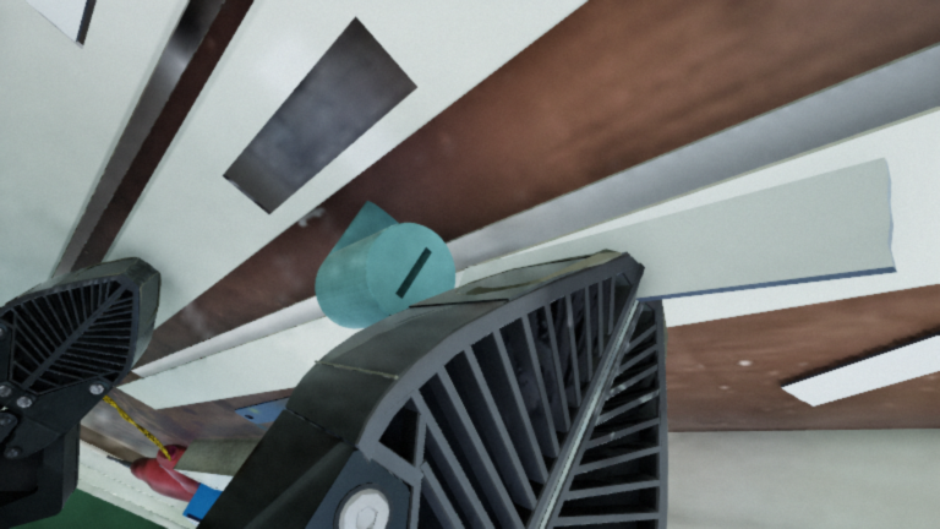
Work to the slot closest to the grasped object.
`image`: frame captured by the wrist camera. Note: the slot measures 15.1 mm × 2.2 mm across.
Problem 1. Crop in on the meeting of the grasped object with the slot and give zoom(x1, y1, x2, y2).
zoom(330, 210, 530, 410)
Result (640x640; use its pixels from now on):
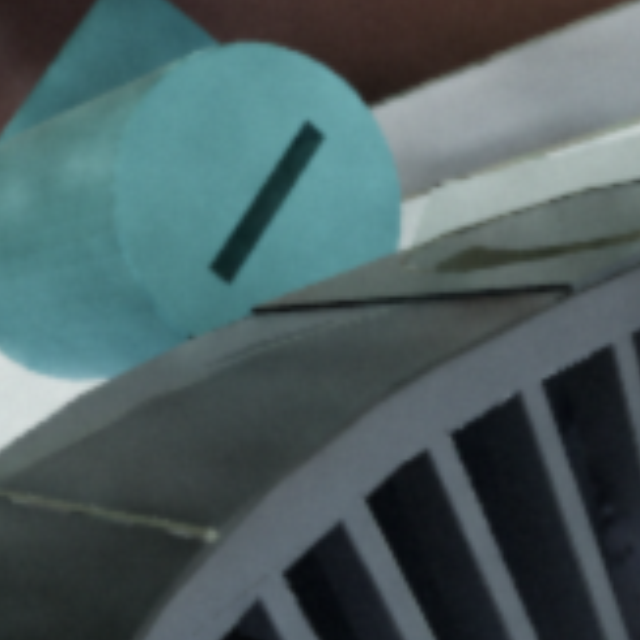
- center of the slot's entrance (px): (269, 200)
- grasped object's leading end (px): (404, 275)
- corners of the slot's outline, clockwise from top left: (306, 119), (325, 136), (229, 285), (208, 268)
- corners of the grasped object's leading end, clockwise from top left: (432, 188), (443, 196), (376, 366), (364, 359)
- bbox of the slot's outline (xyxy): [208, 119, 325, 285]
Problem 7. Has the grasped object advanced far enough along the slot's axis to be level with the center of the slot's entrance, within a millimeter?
no
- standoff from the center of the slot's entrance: 13.7 mm
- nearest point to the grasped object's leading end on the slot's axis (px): (365, 174)
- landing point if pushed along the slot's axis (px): (305, 290)
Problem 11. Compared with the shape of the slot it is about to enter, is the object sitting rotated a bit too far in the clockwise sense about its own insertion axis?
No
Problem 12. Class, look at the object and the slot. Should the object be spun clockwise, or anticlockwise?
clockwise
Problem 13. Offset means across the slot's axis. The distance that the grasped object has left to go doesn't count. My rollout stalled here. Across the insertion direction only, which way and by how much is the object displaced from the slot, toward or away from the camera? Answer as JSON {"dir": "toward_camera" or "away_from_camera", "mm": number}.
{"dir": "away_from_camera", "mm": 1.5}
